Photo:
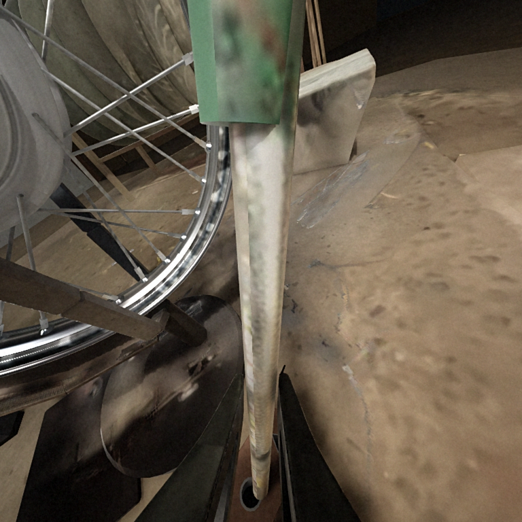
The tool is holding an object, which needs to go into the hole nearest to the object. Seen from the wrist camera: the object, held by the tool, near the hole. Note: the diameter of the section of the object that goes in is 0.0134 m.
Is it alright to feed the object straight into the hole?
No. Move the object 8.5 mm left and 2.7 mm down in the image. Then slide it straight in.
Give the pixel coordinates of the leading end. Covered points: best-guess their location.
(260, 488)
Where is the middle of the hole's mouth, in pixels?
(250, 493)
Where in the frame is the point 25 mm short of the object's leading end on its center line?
(260, 480)
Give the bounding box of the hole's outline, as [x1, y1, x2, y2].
[241, 479, 260, 508]
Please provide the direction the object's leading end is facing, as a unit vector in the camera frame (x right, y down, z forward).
[-0.01, 0.86, 0.51]
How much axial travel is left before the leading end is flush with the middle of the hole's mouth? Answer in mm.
Hard to tell from nearly end-on: roughly 0 to 7 mm. A look from the side would help.
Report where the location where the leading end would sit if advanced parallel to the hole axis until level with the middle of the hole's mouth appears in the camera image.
(260, 488)
